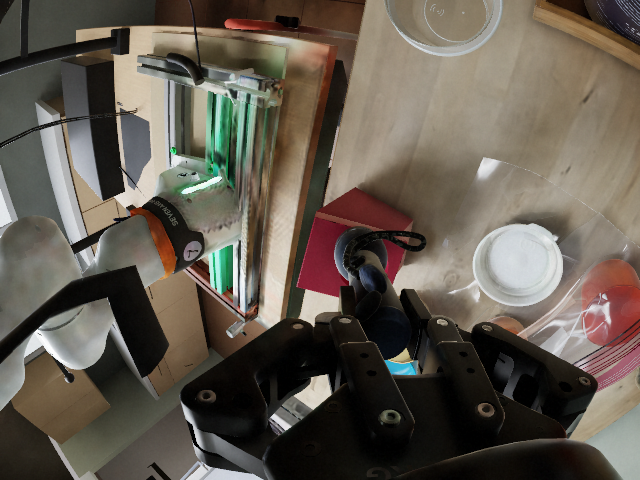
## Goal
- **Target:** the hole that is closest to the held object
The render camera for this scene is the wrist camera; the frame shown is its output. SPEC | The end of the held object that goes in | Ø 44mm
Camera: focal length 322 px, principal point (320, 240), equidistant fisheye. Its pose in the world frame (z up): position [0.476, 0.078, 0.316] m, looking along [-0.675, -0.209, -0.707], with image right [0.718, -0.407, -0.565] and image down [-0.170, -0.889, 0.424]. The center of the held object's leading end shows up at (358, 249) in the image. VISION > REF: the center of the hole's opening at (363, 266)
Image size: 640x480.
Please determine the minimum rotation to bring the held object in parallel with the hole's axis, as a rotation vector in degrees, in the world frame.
[0, 0, 0]
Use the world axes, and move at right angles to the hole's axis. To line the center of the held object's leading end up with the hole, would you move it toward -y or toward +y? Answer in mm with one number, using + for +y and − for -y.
-20
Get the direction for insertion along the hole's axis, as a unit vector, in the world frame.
[-0.59, 0.00, -0.81]
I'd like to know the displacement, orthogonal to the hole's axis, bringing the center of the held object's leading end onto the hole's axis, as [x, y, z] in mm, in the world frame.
[-2.2, -20.3, 1.6]
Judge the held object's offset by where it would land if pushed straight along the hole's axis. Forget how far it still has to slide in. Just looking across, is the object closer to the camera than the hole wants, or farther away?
closer
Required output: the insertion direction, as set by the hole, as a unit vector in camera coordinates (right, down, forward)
[0.03, -0.24, 0.97]
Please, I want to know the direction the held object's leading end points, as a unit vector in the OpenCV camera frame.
[0.03, -0.23, 0.97]
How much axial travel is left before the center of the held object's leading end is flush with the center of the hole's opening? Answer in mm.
Hard to tell at this size: probably 0 to 25 mm. A closer look would help.
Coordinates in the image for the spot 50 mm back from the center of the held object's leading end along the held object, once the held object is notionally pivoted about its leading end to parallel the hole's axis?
(364, 268)
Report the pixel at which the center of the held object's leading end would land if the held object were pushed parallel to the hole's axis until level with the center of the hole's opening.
(357, 245)
